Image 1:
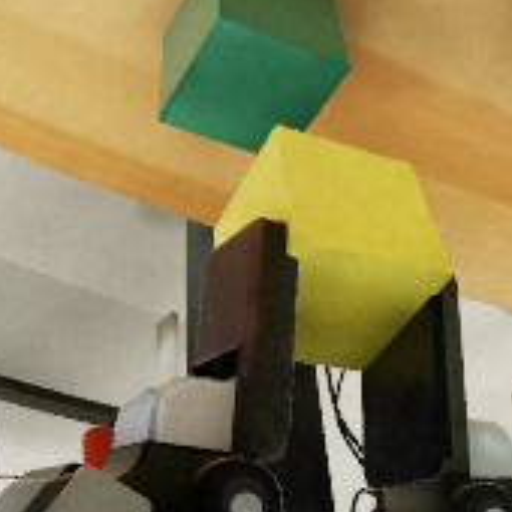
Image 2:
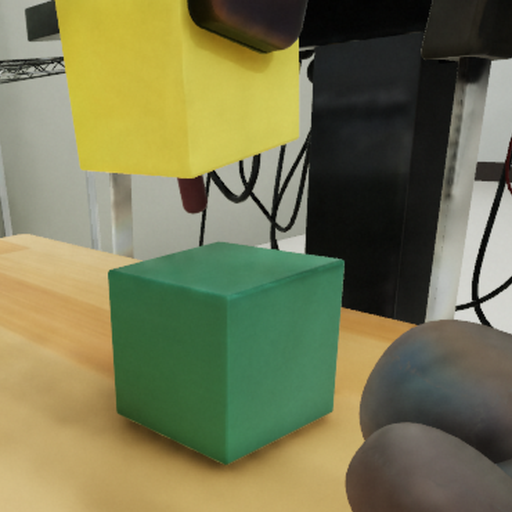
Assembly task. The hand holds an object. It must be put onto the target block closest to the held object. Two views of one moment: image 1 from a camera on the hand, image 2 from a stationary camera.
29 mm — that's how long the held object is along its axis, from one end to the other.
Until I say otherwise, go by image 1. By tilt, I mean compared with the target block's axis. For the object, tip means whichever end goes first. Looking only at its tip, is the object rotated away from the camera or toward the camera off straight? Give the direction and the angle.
Away from the camera, 6°
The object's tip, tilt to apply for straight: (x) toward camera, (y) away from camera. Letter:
x
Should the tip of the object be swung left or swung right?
It should be swung right.
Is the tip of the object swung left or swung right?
It's swung left.
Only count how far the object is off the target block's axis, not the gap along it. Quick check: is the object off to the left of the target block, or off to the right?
It's off to the right.
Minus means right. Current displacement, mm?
-8.8 mm
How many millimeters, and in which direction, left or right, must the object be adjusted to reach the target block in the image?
8.8 mm, left
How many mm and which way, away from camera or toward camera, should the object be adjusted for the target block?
12.7 mm toward the camera.
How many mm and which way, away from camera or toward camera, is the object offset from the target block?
12.7 mm away from the camera.
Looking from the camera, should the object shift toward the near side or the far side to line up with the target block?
Near side
